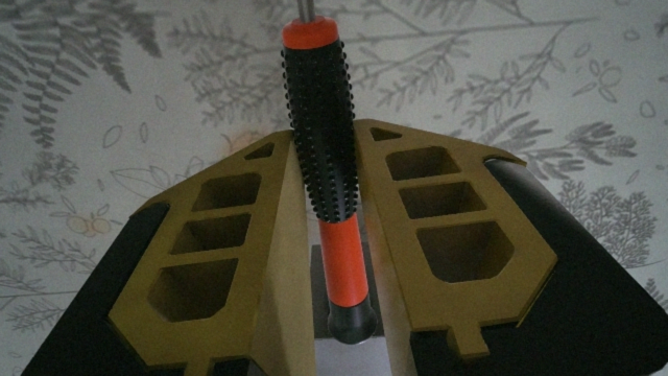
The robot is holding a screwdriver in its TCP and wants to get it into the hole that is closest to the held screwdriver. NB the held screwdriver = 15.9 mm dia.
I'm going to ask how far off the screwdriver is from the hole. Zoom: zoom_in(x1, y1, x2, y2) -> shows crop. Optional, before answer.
zoom_in(260, 146, 490, 376)
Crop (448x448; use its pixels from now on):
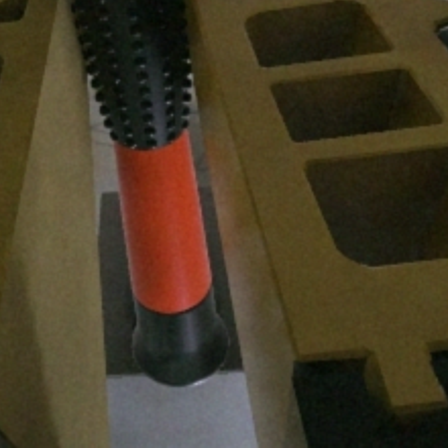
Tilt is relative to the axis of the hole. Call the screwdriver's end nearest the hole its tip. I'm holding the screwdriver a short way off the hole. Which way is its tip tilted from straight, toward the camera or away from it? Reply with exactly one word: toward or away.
toward
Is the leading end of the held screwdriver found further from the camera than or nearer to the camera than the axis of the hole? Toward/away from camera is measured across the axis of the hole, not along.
nearer
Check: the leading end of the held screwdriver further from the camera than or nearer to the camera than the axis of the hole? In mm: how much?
nearer, 10 mm
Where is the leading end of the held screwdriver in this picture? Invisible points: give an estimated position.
(181, 348)
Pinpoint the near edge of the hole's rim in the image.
(179, 345)
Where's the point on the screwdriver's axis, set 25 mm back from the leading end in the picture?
(166, 245)
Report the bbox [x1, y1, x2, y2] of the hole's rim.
[123, 258, 222, 345]
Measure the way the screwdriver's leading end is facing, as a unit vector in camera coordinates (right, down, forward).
[0.11, 0.79, 0.60]
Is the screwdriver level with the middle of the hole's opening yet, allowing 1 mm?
yes
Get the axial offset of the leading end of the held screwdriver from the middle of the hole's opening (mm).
1 mm
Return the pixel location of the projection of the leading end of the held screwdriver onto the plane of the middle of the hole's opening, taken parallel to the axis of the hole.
(181, 350)
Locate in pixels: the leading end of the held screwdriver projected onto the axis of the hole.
(171, 298)
